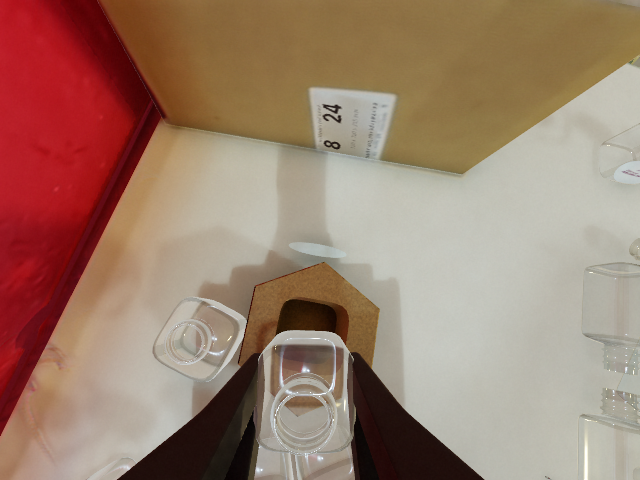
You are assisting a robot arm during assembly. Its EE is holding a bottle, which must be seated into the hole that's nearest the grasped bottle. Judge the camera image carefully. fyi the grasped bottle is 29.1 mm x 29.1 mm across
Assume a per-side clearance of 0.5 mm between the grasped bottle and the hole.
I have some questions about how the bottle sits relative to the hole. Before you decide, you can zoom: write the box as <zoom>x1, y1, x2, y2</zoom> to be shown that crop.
<zoom>180, 220, 440, 480</zoom>
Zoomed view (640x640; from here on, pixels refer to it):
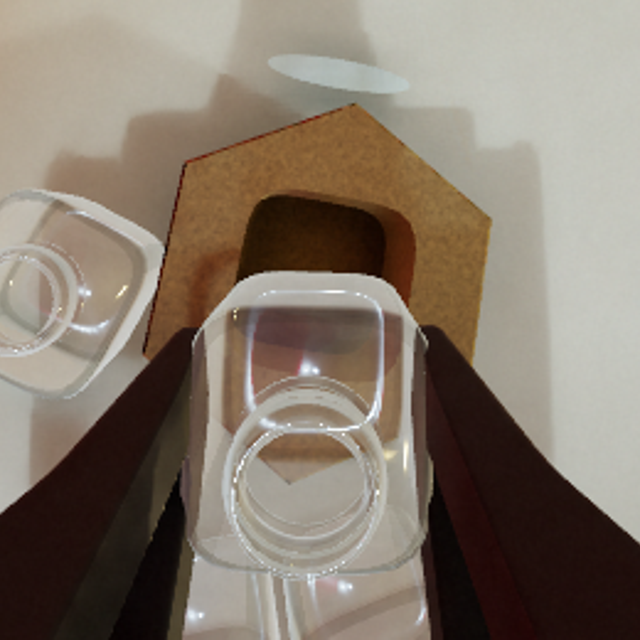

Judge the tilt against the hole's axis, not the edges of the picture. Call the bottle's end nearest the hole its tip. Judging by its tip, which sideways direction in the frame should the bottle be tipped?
Left

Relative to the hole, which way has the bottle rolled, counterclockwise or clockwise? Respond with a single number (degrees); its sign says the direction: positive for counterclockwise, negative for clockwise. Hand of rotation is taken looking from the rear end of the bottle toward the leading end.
9

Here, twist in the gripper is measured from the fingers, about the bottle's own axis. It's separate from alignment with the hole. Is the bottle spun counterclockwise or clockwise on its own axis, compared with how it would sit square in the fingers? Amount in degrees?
Clockwise, 1 degree

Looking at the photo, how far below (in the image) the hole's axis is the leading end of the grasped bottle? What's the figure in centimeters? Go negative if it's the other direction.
1.19

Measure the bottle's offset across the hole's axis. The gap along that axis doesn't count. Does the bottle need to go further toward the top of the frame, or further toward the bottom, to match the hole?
Further toward the top

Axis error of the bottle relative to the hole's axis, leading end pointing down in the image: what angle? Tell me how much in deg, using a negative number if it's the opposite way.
-3

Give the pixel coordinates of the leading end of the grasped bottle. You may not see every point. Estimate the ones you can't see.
(313, 361)

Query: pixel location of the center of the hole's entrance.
(324, 284)

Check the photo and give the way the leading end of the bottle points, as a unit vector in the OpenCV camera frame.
[-0.02, 0.16, 0.99]

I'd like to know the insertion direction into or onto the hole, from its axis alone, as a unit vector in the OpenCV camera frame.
[-0.12, 0.21, 0.97]

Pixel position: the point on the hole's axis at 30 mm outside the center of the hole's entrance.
(346, 299)

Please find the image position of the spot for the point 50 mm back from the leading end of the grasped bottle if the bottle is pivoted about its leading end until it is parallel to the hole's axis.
(354, 439)

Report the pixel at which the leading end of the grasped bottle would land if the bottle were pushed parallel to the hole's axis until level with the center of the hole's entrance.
(311, 357)
